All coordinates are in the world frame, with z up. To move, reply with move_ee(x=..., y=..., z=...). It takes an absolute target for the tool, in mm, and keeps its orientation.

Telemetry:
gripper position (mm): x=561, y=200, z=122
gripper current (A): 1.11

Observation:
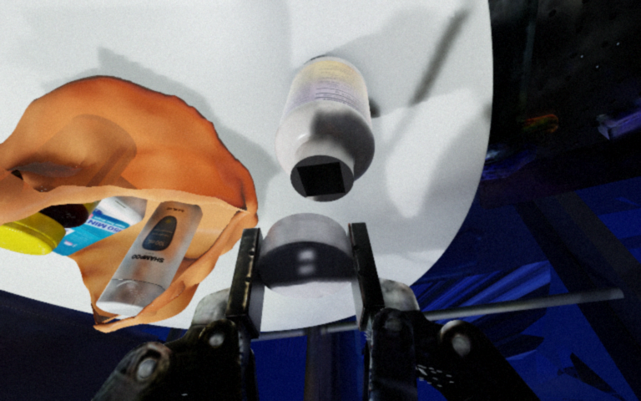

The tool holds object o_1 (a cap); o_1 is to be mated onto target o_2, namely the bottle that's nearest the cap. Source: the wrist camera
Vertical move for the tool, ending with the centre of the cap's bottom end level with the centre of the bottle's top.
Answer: move_ee(x=561, y=200, z=91)
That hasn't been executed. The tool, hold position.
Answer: move_ee(x=561, y=200, z=122)
